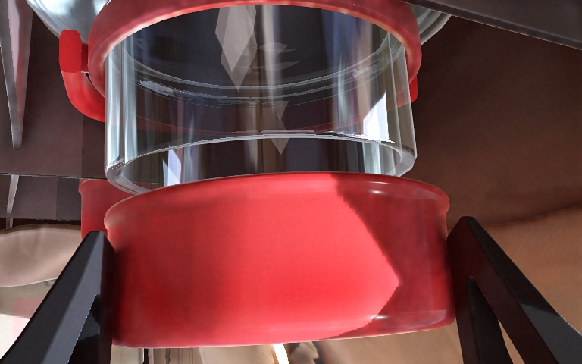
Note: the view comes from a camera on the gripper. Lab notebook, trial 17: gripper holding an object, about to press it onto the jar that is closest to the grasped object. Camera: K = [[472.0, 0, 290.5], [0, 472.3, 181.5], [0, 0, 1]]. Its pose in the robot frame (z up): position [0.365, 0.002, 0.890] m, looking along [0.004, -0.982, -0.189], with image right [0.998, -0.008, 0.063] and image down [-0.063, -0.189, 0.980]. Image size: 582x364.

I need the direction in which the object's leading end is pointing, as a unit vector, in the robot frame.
[0.00, -0.07, -1.00]
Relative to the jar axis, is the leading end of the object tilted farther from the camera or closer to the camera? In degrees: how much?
Farther, 4 degrees
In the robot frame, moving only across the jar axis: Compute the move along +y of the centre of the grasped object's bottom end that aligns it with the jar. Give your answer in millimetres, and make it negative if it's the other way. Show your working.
Move right ≈ -4.1 mm, along [1.00, -0.04, 0.00]
Move farther from the camera ≈ -5.0 mm, along [-0.04, -1.00, 0.00]
y: -4.1 × -0.04 + -5.0 × -1.0 = 5.2 mm
So: 5.2
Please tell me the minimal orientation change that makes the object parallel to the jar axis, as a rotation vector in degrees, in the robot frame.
[4, 0, 0]
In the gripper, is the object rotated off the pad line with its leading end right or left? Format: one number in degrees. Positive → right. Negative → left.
-1
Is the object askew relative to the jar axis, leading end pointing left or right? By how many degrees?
0 degrees
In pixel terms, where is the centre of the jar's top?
(264, 179)
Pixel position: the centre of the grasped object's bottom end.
(278, 217)
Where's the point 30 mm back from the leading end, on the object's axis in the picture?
(283, 309)
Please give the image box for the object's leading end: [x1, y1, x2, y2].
[104, 171, 447, 242]
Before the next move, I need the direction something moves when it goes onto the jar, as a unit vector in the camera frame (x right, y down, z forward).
[-0.06, -0.98, 0.19]
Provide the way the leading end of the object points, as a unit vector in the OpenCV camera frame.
[-0.06, -0.96, 0.26]
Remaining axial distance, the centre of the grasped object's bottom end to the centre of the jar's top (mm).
12.5 mm
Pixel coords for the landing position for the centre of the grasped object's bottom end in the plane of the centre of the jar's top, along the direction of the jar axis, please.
(276, 181)
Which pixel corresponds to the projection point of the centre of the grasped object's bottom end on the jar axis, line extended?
(266, 216)
